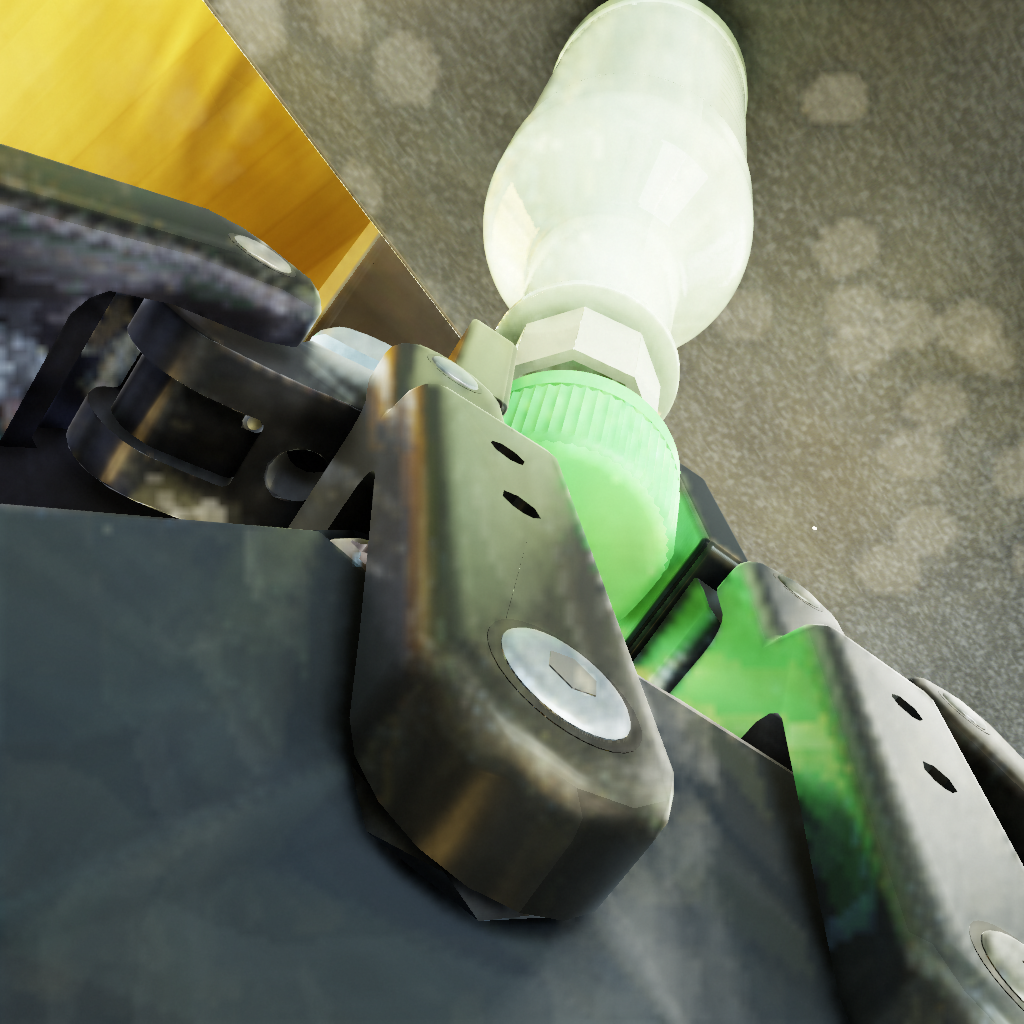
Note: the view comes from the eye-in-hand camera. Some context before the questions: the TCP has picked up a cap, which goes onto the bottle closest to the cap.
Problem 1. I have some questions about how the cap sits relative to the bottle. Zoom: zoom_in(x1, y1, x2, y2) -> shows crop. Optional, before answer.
zoom_in(350, 240, 670, 560)
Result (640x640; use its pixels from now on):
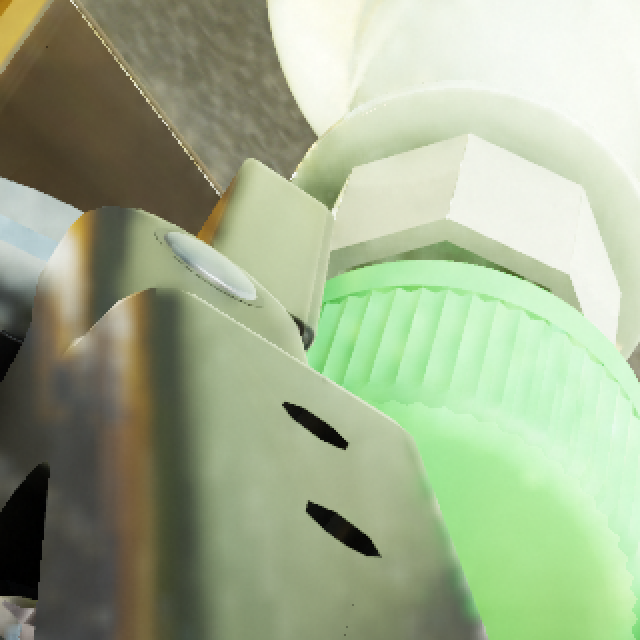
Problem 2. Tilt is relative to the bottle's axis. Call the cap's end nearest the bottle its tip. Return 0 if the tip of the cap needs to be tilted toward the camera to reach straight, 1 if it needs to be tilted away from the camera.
0
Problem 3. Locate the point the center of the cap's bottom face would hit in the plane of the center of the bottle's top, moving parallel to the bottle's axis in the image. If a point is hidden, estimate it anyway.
[455, 374]
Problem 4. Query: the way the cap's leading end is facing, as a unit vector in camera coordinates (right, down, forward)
[0.17, -0.54, 0.83]
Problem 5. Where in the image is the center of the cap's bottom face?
[436, 460]
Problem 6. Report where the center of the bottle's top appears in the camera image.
[439, 371]
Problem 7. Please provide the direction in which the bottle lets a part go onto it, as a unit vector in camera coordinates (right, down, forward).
[0.16, -0.57, 0.80]
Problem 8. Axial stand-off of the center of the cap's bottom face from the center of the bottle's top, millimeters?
9.9 mm
